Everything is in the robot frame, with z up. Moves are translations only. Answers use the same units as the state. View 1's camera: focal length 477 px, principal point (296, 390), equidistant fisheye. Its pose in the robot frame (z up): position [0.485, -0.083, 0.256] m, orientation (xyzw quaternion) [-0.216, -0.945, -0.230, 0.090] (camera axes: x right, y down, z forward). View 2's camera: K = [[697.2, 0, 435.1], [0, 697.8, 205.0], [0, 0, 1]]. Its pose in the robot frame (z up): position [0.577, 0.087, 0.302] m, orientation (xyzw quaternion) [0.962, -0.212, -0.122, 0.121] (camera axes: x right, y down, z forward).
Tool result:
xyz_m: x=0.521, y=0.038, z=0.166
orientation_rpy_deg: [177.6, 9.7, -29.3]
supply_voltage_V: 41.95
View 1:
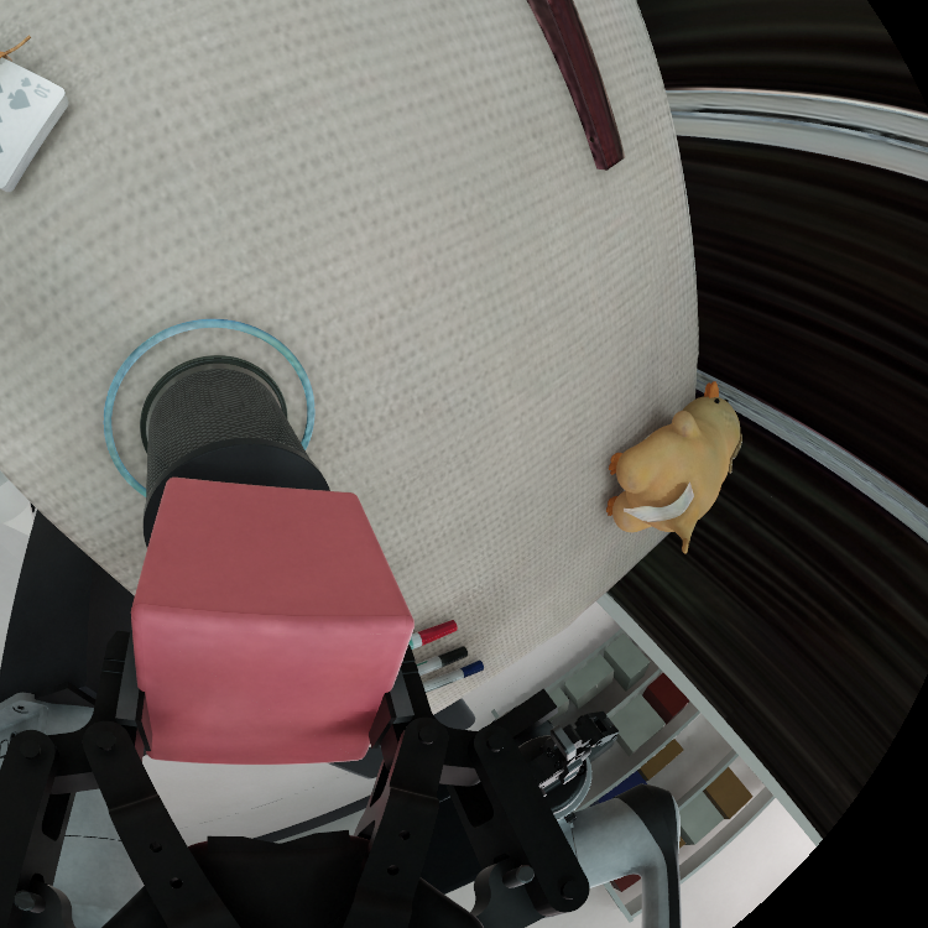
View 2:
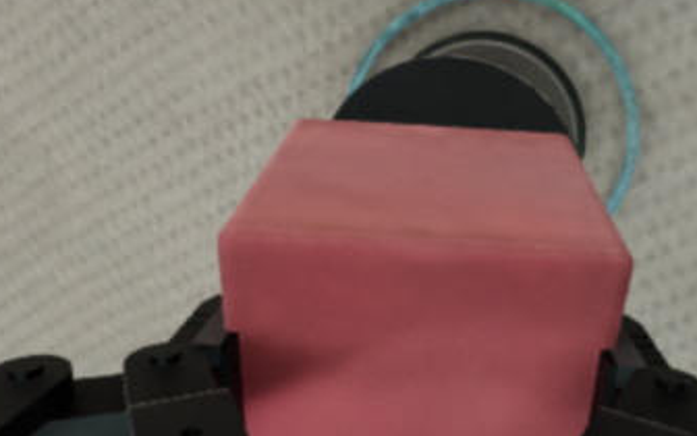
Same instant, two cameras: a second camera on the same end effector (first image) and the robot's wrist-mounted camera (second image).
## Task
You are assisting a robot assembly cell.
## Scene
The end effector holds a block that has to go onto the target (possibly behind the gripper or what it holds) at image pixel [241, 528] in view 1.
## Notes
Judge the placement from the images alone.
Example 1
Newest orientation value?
[177.6, 9.7, -29.3]
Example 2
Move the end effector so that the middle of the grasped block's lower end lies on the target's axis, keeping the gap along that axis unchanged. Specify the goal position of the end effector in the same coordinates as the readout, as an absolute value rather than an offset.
x=0.525, y=0.043, z=0.166
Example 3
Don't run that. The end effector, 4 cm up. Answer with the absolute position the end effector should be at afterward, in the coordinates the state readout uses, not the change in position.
x=0.521, y=0.038, z=0.206
